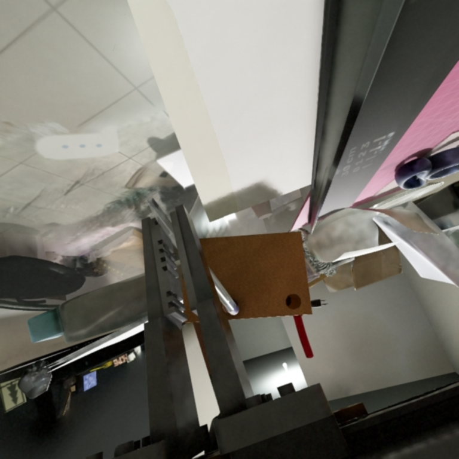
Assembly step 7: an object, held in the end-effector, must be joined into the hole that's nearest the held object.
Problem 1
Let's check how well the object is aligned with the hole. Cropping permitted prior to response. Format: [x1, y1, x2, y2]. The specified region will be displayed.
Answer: [170, 260, 270, 360]
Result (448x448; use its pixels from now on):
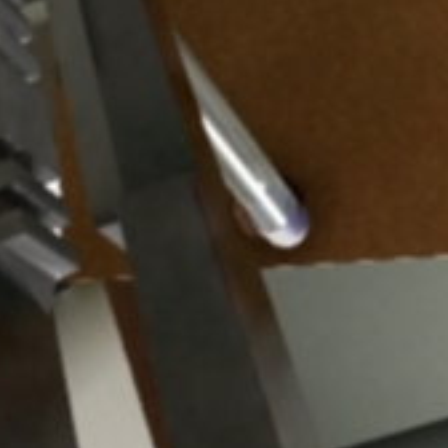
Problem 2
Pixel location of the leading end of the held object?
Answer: [287, 224]
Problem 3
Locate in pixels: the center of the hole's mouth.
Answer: [269, 206]
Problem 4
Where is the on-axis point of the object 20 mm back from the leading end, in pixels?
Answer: [257, 186]
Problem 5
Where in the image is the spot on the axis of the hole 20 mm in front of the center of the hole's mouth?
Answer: [265, 212]
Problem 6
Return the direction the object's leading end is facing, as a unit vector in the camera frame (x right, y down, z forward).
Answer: [0.26, 0.55, 0.79]
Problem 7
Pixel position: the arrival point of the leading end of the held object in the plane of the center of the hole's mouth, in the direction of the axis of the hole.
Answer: [287, 223]
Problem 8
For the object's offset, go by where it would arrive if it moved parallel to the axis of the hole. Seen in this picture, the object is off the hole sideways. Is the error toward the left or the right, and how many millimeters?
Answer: Toward the right, 3.3 mm
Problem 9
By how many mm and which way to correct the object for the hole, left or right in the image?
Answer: 3.3 mm left
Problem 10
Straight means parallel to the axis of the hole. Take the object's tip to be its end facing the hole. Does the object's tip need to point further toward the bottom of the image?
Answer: No
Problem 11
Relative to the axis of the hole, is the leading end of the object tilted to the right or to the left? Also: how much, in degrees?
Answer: 13.2° right
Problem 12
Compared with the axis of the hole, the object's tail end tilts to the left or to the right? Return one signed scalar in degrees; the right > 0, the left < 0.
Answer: -13.2
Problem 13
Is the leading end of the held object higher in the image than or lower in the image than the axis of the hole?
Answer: Lower
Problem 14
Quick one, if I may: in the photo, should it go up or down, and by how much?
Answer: Up, 2.9 mm
